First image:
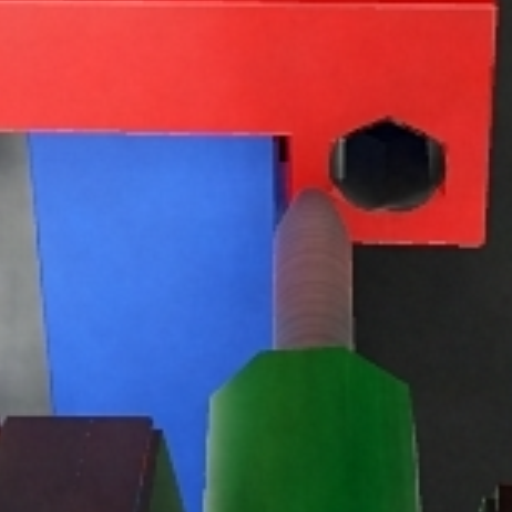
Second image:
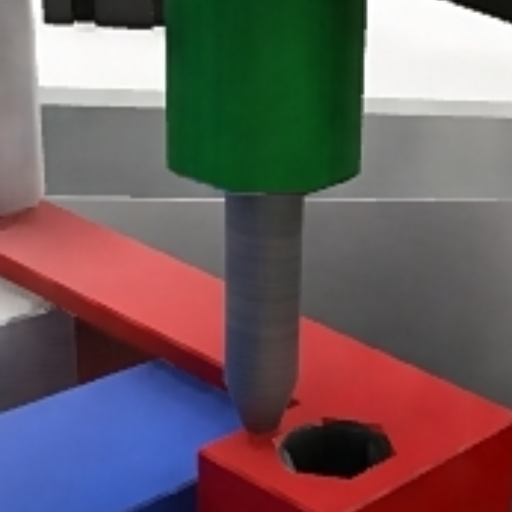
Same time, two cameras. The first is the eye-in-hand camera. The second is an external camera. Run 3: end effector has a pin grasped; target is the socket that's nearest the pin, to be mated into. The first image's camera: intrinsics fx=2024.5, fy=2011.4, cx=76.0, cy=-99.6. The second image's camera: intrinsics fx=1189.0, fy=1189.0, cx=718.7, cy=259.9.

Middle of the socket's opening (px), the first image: (387, 169)
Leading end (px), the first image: (312, 198)
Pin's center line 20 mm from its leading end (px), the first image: (313, 373)
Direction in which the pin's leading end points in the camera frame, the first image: [0.10, -0.51, 0.85]
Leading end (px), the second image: (261, 427)
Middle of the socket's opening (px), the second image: (334, 446)
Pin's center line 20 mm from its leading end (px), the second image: (264, 214)
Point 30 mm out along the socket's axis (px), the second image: (345, 114)
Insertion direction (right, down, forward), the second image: [-0.14, 0.92, 0.36]
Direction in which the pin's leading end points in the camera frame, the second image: [-0.15, 0.92, 0.37]
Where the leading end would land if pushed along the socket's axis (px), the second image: (261, 433)
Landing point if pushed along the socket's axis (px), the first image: (312, 194)
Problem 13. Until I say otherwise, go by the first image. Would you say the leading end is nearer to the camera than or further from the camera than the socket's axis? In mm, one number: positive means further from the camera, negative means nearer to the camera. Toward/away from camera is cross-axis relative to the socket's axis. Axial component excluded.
2.7
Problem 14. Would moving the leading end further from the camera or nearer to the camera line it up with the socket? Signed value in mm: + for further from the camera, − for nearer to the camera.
-2.7
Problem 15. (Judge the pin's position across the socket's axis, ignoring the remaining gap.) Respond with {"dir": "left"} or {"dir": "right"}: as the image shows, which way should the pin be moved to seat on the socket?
{"dir": "right"}
